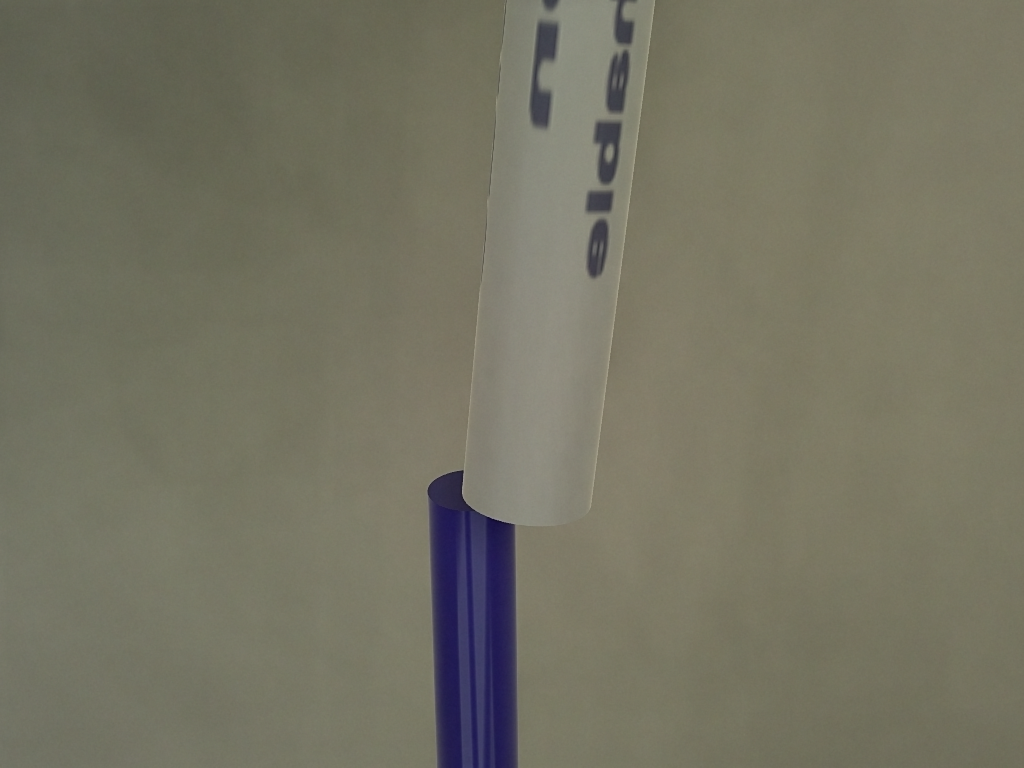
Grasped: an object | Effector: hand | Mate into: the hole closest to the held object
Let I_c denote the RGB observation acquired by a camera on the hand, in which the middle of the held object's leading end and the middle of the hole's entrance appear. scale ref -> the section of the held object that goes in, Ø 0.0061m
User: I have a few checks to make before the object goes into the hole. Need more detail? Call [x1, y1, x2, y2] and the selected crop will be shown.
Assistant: [120, 238, 650, 768]
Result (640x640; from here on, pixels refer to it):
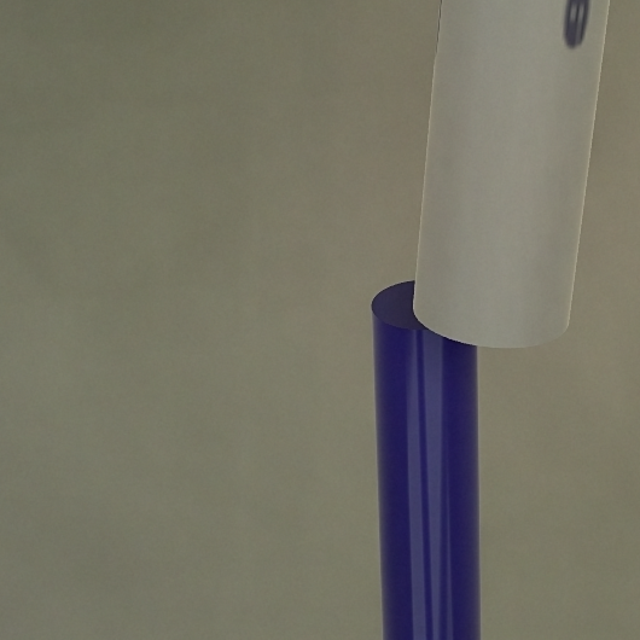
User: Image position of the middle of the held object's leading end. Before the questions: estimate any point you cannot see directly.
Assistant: [424, 303]
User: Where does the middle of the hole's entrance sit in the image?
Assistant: [491, 312]
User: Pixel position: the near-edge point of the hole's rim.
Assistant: [489, 341]
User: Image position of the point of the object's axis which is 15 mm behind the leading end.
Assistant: [429, 522]
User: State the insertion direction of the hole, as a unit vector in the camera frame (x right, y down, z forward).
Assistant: [0.09, -0.94, -0.33]
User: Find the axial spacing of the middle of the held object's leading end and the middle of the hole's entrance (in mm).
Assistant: 2.4
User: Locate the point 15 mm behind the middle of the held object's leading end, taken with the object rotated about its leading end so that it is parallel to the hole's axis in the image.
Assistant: [403, 531]
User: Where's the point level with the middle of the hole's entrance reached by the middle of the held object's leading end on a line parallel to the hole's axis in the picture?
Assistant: [427, 265]
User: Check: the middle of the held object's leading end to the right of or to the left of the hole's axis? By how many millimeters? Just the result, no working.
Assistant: 3.7 mm left
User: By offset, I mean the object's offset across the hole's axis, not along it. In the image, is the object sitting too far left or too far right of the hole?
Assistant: Left
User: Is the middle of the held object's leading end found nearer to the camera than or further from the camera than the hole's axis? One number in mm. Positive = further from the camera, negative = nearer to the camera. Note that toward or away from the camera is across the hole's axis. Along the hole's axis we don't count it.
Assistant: 5.6
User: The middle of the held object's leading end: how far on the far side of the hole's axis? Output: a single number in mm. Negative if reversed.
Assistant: 5.6
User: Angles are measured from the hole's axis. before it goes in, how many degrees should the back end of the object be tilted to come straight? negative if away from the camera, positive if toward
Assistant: +4°
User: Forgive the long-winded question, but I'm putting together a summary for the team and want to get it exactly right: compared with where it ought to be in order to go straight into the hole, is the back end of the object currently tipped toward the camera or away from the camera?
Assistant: Away
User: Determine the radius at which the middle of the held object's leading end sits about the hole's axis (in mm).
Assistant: 6.7
